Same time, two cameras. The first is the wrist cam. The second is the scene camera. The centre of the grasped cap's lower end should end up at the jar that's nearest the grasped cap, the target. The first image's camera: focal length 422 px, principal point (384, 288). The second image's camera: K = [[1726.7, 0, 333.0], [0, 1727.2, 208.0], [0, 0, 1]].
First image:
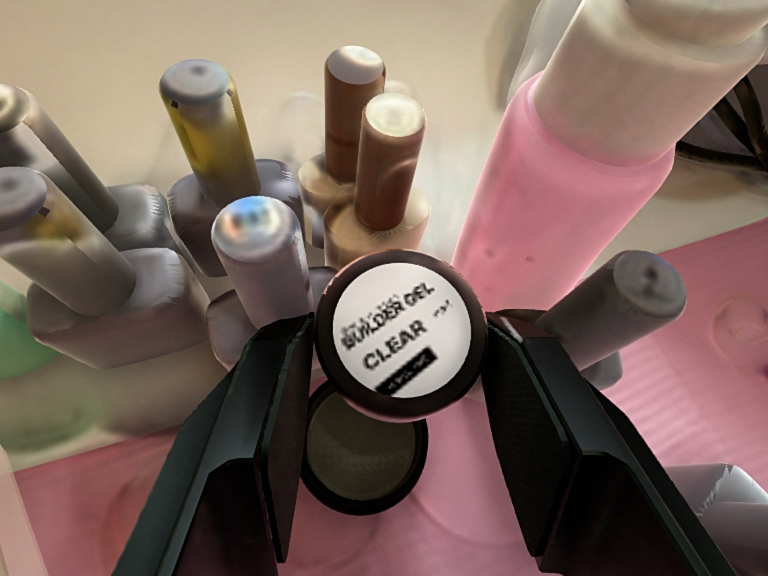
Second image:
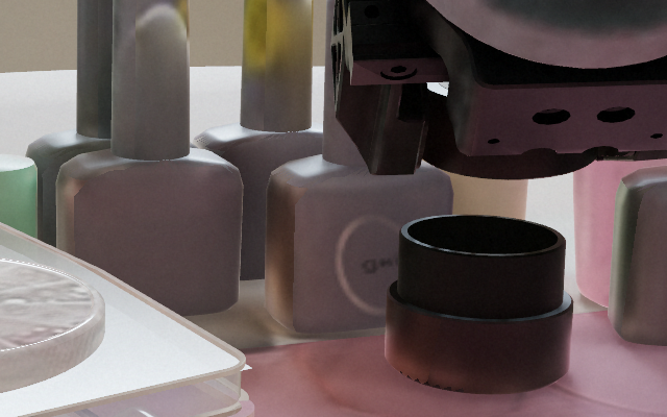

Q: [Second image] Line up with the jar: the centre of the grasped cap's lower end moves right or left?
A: left
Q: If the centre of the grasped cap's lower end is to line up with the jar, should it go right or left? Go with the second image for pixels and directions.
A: left
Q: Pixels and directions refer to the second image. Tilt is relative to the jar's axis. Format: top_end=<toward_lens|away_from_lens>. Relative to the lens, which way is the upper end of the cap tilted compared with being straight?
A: top_end=toward_lens
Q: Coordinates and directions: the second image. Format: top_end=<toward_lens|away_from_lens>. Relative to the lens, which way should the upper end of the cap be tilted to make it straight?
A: top_end=away_from_lens
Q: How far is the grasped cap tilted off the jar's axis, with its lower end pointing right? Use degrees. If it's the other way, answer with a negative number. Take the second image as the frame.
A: 3
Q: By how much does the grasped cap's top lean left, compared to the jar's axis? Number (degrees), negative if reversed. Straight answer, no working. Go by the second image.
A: 3
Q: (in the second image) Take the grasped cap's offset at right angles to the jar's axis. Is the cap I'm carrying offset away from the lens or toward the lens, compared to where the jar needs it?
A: It's offset away from the lens.
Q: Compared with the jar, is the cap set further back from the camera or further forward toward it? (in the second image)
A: Further back
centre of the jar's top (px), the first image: (363, 433)
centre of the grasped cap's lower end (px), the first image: (397, 342)
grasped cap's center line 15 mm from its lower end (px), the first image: (402, 327)
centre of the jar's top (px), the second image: (482, 233)
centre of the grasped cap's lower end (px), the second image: (507, 152)
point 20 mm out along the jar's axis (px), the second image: (488, 133)
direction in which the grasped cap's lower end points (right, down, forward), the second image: [0.02, 0.94, 0.34]
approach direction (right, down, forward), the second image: [-0.04, 0.97, 0.24]
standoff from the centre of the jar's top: 1.23 cm
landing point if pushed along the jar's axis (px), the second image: (503, 209)
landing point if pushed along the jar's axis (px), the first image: (391, 356)
